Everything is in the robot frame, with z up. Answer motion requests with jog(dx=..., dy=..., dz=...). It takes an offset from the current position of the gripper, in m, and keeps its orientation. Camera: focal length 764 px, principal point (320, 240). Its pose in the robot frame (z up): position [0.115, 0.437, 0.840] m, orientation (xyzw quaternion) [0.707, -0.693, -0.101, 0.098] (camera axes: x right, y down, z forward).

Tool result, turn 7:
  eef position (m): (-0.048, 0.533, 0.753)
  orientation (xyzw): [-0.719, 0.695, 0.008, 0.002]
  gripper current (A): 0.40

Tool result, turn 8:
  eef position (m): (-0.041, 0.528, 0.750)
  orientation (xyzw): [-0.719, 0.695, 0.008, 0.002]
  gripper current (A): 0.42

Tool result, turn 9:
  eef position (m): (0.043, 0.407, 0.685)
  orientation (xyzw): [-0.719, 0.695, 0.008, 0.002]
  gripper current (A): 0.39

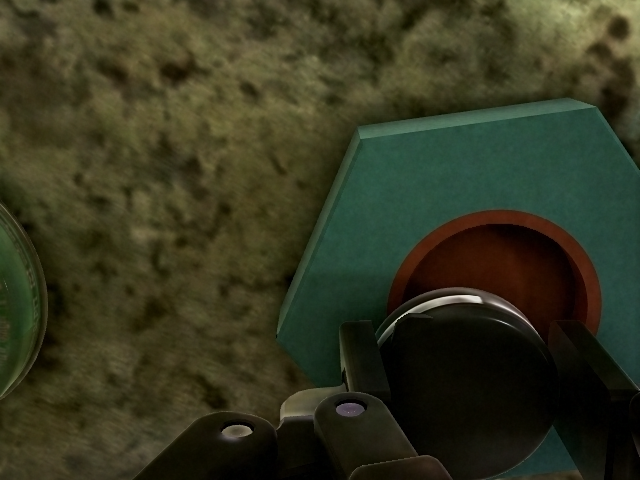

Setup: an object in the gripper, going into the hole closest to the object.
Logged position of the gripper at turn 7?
(-0.048, 0.533, 0.753)
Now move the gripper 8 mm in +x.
jog(dx=0.008, dy=0.000, dz=0.000)
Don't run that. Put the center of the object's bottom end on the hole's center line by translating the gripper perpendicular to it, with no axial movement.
jog(dx=0.011, dy=-0.009, dz=0.000)
